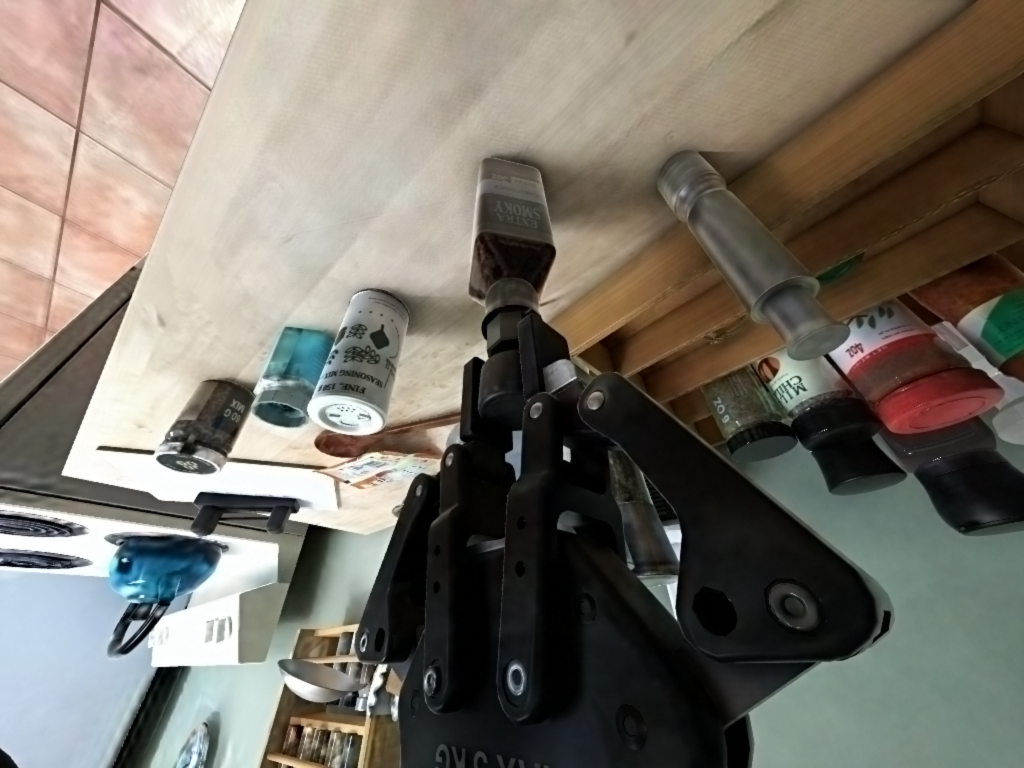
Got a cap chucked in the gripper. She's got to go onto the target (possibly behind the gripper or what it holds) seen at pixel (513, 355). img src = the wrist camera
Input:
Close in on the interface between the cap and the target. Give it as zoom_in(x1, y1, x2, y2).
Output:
zoom_in(460, 290, 580, 410)
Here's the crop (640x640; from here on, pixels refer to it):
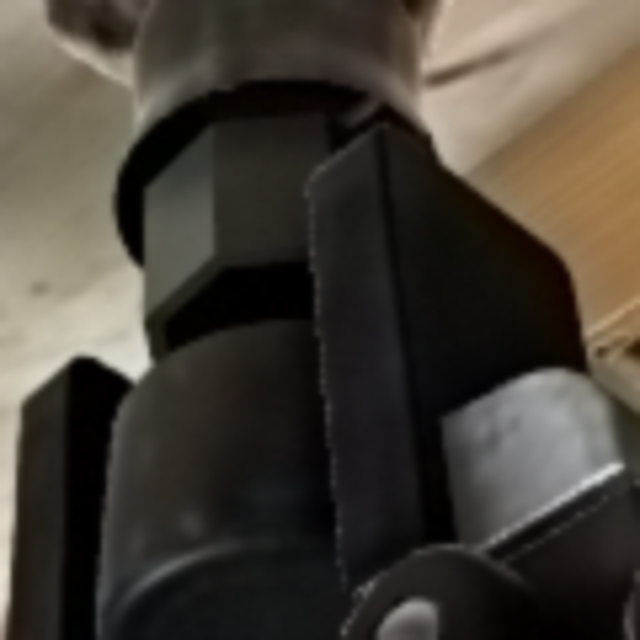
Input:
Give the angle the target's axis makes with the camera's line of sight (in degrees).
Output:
47
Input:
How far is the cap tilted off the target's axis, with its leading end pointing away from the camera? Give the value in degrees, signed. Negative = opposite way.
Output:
0
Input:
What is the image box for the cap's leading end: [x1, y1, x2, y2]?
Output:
[111, 319, 476, 554]
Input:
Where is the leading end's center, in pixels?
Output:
x=294, y=446
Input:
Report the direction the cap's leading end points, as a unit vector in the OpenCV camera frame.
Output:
[-0.02, -0.78, 0.62]
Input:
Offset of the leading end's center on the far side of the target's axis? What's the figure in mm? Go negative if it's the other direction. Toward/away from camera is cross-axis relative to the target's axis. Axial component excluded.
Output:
2
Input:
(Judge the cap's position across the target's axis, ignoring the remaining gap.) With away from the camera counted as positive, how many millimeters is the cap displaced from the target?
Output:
2 mm
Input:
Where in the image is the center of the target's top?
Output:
x=287, y=346
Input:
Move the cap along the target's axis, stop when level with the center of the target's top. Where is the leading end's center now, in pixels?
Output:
x=290, y=369
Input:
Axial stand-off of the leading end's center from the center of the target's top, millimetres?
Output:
8 mm
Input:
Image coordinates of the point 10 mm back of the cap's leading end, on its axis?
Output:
x=298, y=555
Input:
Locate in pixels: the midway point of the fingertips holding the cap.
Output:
x=279, y=326
